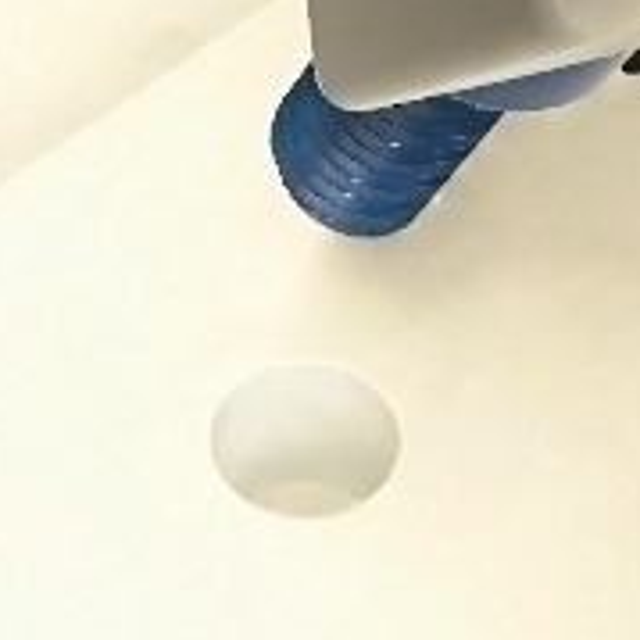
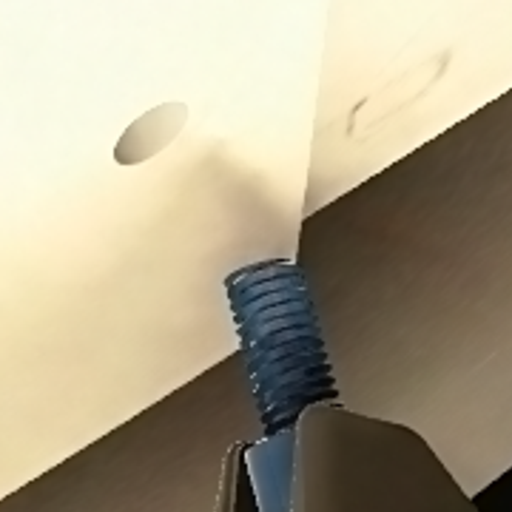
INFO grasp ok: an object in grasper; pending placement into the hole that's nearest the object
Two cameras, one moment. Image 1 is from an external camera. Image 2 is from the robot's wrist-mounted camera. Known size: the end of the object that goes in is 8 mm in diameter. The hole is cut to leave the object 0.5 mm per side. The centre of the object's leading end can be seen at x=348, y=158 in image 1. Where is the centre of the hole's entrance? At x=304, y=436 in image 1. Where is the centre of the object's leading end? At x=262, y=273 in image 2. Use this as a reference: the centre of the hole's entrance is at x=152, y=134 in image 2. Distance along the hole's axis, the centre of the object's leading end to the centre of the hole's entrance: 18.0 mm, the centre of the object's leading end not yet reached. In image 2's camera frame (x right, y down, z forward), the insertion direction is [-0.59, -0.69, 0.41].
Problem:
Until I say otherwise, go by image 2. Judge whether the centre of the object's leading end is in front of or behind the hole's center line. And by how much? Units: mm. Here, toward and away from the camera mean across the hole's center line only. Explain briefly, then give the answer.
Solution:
Image 2: leading end at x=262, y=273, hole at x=152, y=134
Image 1: leading end at x=348, y=158, hole at x=304, y=436
Let g be the gap along the axis, d the offset away from image 2's camera, and s the offset to the right in image 2
s ≈ 0.1 mm
In image 2 it looks 17.6 mm out along the axis: 0.89 g + 0.46 d = 17.6
In image 1 it looks 1.7 mm across the axis (right is positive): 0.49 d - 0.87 s = 1.7
Solving: g = 17.9 mm, d = 3.6 mm
Answer: 3.6 mm behind
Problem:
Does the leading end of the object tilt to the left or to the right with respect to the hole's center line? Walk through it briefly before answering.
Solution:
Leading end at x=262, y=273
10 mm back along its center line: x=288, y=367
If it were straight, that would be at x=323, y=349
The difference has a component of 38.0 px to the left
At about 10.3 px/mm, that's 38.0 / 10.3 = 3.7 mm
Its rear end leans asin(3.7 / 10) = 22° that way, so its leading end points to the right
Answer: right
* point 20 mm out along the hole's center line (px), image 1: x=310, y=184
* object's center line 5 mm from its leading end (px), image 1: x=387, y=109
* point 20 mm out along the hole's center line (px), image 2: x=266, y=279
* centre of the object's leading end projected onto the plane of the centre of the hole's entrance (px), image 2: x=162, y=146
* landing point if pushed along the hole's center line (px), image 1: x=340, y=385
